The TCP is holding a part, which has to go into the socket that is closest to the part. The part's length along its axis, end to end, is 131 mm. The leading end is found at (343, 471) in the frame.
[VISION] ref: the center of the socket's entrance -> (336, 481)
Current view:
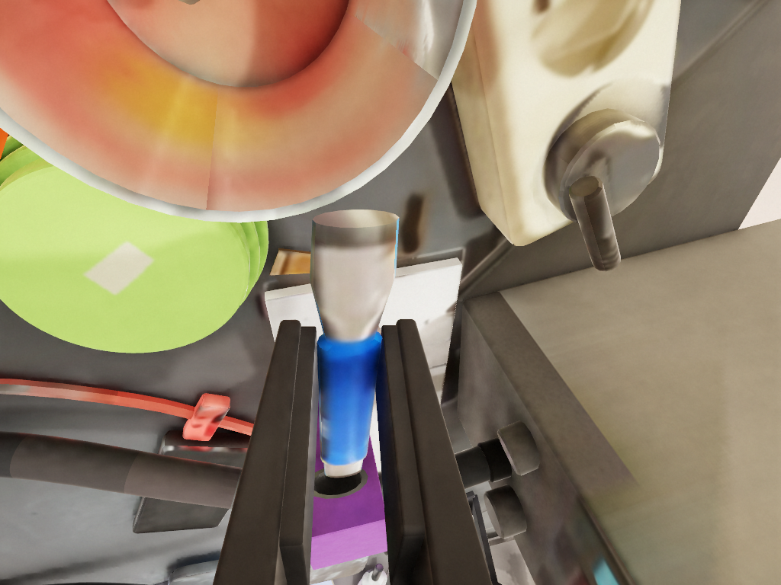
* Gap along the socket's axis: 2 mm
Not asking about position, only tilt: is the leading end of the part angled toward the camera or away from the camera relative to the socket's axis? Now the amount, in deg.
Away, 14°
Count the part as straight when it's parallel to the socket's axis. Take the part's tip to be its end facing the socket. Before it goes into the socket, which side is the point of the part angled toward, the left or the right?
It's angled toward the left.
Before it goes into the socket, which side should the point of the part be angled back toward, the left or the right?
It should be angled back toward the right.
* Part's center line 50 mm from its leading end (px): (345, 425)
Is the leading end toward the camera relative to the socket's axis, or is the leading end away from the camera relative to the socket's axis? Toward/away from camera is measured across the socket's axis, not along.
Away
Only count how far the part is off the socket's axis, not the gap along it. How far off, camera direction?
2 mm too far from the camera.
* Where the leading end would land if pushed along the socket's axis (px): (343, 474)
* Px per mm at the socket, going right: 2.7
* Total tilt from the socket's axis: 14°
